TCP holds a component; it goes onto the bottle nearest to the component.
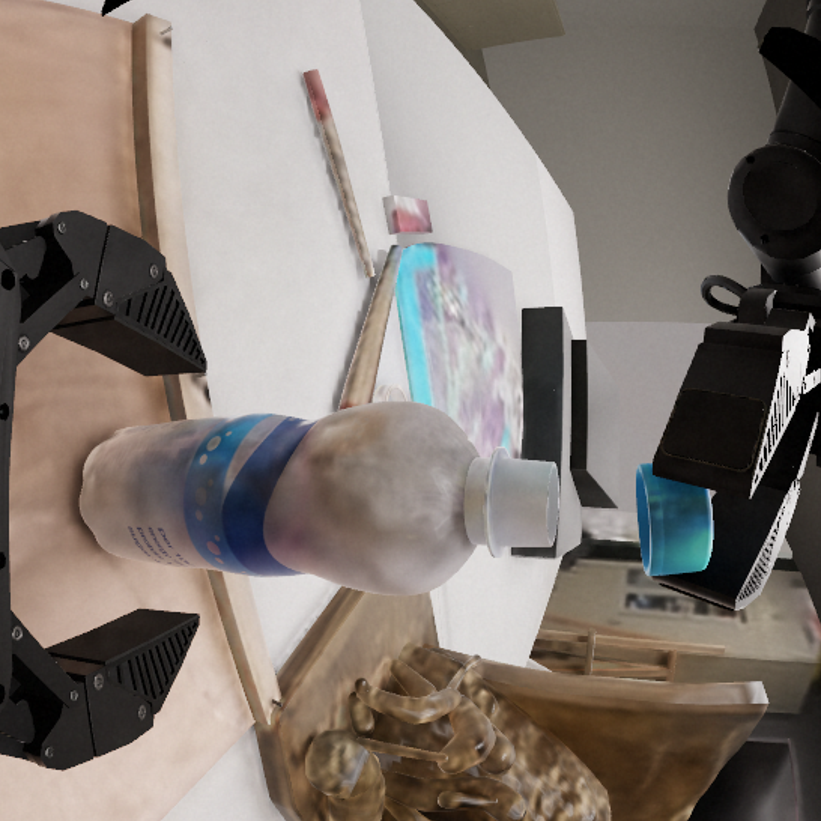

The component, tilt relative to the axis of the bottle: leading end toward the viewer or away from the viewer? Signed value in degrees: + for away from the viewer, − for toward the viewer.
-5

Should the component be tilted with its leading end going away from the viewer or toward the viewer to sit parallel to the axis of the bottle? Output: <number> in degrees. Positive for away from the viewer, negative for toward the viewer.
+5

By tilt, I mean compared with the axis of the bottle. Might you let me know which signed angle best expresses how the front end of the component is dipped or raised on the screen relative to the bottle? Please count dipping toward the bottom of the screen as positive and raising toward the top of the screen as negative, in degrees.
+8°

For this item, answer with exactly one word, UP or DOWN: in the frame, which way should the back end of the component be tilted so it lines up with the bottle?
DOWN

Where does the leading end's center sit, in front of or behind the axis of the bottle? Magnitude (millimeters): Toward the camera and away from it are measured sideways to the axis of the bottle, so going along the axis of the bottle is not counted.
Unclear from this view: probably between 8.0 mm in front and 5.0 mm behind. A closer look or another angle would help.

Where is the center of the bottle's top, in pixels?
(553, 504)

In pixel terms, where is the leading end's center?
(643, 520)

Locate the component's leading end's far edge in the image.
(637, 519)

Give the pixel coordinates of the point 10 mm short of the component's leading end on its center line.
(677, 517)

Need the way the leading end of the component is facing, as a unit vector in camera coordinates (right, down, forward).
[-0.93, 0.07, 0.37]

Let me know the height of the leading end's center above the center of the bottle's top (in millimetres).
26.6 mm

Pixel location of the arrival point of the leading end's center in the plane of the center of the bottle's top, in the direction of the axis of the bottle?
(550, 514)

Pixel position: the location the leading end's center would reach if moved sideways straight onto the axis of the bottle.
(643, 509)

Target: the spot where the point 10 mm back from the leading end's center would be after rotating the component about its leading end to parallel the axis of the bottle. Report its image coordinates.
(677, 522)

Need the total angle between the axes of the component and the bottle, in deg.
9 degrees
